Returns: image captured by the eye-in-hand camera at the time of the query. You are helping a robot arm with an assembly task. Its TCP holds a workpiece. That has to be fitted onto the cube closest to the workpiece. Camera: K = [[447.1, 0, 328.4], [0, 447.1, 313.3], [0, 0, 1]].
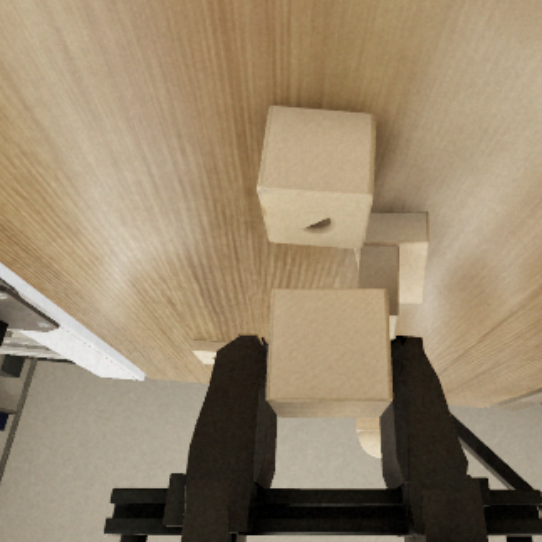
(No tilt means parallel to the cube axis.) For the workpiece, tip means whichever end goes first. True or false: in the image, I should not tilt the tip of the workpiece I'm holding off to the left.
True
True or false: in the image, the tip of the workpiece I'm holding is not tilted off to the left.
False
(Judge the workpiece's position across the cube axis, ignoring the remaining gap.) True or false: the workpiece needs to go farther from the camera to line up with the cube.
False
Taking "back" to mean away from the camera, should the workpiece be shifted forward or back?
forward
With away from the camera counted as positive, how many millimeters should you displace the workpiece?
-7 mm
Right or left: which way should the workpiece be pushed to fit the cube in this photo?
It should be pushed to the left.
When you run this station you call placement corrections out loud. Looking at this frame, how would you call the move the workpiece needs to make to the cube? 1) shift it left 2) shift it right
1
